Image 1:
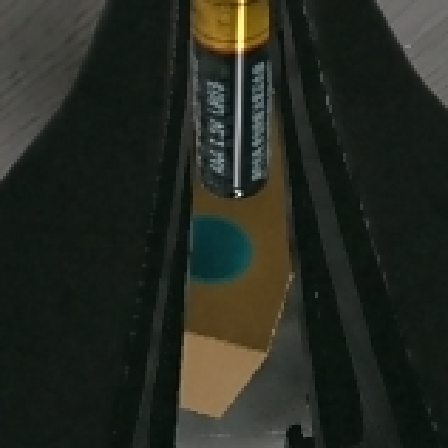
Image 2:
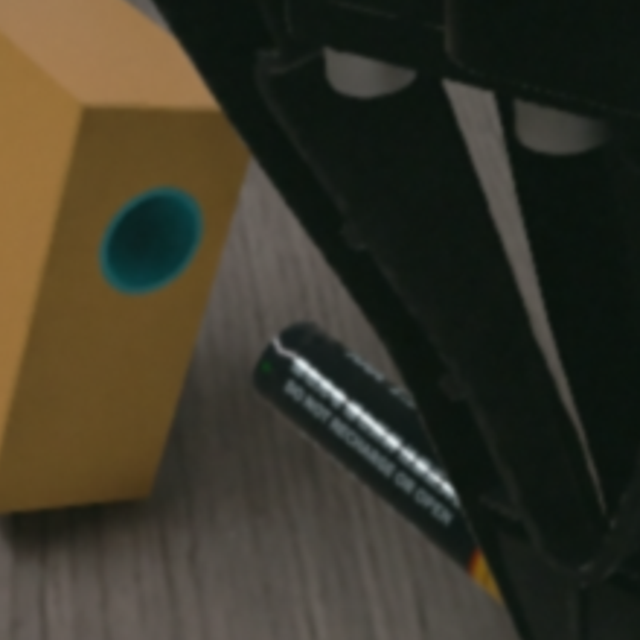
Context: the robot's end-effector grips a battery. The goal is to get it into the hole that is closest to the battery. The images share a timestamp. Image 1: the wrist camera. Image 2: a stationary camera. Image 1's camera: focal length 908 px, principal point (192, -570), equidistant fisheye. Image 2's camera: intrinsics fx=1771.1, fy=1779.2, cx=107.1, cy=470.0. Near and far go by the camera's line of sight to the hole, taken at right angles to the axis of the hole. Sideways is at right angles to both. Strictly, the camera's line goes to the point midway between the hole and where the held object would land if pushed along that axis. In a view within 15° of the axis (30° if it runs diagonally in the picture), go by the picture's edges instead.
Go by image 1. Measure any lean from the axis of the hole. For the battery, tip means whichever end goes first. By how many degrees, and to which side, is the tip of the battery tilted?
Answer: 12° to the right
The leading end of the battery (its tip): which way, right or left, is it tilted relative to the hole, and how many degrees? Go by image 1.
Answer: Right, 12°
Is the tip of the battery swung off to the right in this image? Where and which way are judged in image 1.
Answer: Yes.
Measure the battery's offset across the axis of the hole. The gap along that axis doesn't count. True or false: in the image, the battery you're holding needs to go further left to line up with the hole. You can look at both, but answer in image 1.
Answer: False
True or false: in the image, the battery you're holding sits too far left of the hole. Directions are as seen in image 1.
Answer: True
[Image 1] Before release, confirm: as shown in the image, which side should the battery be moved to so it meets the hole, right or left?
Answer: Right
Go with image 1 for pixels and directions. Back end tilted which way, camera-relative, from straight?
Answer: Away from the camera.
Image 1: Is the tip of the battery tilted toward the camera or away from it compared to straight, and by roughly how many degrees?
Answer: Toward the camera, 4°
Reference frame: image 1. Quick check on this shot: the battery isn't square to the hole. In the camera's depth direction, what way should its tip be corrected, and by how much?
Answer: Away from the camera, 4°
